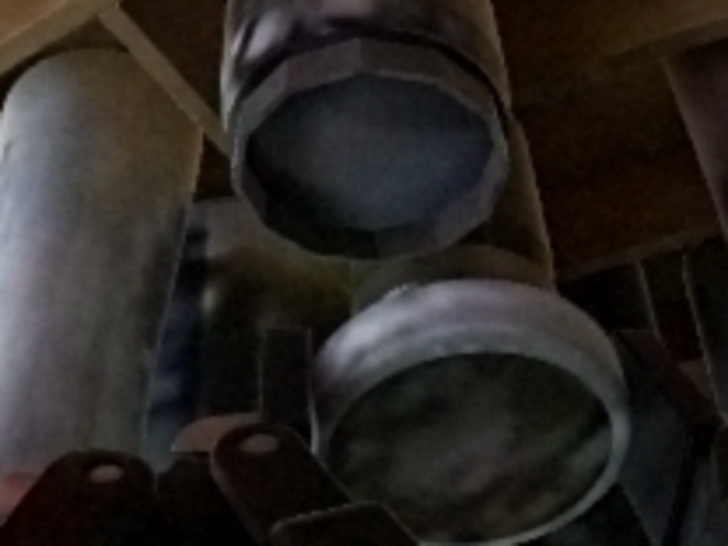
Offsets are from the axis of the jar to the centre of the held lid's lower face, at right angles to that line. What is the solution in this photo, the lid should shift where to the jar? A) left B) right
A
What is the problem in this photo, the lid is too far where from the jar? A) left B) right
B
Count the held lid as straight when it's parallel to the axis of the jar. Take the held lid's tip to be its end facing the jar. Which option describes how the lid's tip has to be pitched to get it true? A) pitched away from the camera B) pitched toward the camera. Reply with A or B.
B
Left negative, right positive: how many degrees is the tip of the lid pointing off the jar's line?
-2°
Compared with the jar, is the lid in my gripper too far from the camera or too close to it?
It's too far from the camera.
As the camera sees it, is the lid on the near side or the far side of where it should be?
the far side
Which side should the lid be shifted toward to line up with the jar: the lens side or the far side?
the lens side
